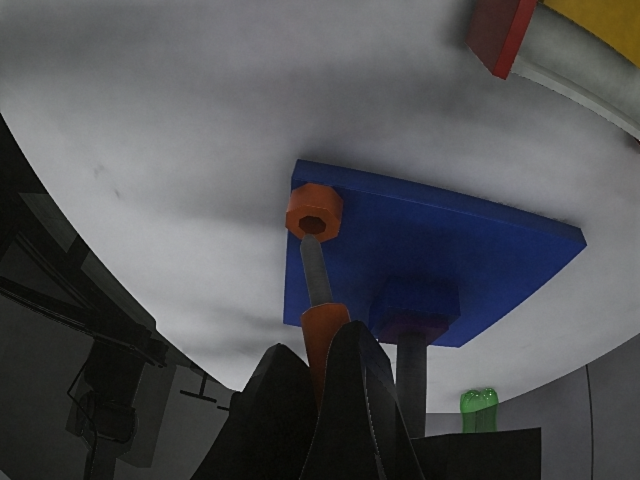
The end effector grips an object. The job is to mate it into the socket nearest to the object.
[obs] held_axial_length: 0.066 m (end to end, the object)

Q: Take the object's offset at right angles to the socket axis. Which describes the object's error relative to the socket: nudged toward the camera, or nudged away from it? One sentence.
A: It's nudged toward the camera.
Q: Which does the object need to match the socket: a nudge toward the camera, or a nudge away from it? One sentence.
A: It needs a nudge away from the camera.
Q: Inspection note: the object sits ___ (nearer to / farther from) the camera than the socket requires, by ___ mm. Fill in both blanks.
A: Nearer to, 2.8 mm
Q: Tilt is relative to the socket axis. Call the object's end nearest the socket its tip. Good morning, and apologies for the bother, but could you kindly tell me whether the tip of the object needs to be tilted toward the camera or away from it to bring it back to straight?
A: Away
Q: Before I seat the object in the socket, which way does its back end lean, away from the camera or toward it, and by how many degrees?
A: Away from the camera, by 3 degrees.
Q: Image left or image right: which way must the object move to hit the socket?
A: Image right
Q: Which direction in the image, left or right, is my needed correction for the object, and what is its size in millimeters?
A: Right, 0.7 mm
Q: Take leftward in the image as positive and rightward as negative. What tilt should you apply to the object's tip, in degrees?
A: -19°
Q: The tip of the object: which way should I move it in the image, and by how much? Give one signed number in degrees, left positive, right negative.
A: -19°
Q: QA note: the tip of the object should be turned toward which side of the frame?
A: Right
